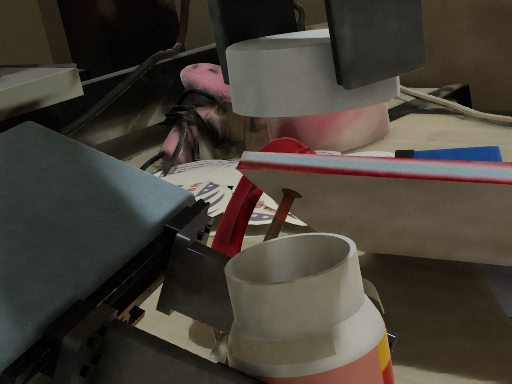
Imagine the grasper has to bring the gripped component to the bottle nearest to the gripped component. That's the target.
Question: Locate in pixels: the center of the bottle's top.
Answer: (289, 256)
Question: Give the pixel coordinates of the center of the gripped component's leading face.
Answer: (316, 100)
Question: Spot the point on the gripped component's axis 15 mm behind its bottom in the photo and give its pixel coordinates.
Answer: (311, 52)
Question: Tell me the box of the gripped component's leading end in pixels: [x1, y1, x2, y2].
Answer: [232, 86, 399, 117]
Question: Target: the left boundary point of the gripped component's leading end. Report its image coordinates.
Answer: (232, 110)
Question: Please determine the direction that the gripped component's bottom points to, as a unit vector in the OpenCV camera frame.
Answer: [0.11, 0.96, 0.24]
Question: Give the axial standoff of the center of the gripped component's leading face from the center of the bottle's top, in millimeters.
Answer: 55.5 mm
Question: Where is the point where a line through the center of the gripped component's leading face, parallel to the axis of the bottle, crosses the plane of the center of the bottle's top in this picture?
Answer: (346, 263)
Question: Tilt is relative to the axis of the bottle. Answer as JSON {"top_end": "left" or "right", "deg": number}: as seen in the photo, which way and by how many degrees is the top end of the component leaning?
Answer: {"top_end": "right", "deg": 5.0}
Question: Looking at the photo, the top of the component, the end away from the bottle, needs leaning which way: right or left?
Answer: left
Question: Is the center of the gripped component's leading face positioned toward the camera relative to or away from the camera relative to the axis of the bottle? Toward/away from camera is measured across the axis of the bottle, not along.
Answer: Toward
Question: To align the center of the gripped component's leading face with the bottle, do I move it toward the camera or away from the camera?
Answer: Away
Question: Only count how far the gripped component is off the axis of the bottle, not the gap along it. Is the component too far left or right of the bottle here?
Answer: right
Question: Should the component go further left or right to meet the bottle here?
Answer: left
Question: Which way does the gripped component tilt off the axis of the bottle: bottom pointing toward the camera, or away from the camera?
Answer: Toward
